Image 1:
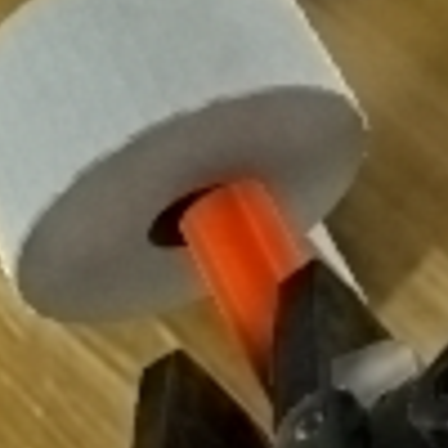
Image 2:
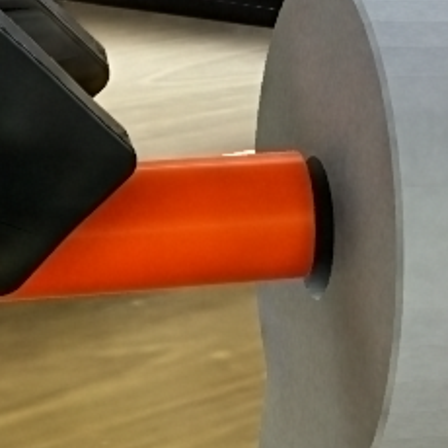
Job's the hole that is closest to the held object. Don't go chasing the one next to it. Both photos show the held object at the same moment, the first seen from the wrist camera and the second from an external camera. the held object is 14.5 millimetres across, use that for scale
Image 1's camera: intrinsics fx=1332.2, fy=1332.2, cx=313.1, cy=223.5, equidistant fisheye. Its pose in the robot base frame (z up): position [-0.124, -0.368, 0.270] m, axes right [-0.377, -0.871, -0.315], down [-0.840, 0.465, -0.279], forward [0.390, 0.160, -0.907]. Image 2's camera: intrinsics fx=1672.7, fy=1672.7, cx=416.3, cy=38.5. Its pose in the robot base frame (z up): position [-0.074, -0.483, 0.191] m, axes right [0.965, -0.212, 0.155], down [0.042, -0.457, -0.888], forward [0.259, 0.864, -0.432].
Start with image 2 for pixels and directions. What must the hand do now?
Tilt the held object's tail end 2 deg toward the top of the picture and 3 deg to the near side, pivoting on its leading end. Move the held object 1.6 mm toward the bottom of the picture and 7.8 mm to the far side. Then push it straight in.
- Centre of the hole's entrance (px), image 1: (196, 217)
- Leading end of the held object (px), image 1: (221, 206)
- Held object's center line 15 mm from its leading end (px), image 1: (262, 287)
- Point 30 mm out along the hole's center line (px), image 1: (277, 373)
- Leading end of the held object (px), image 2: (301, 213)
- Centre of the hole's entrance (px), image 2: (314, 227)
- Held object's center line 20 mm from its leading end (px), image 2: (126, 227)
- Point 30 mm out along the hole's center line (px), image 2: (60, 235)
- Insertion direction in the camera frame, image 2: [0.94, 0.00, 0.33]
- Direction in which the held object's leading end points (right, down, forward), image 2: [0.96, -0.04, 0.28]
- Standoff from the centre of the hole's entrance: 3.6 mm
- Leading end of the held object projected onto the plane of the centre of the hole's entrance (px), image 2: (331, 213)
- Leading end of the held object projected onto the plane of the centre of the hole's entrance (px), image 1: (211, 188)
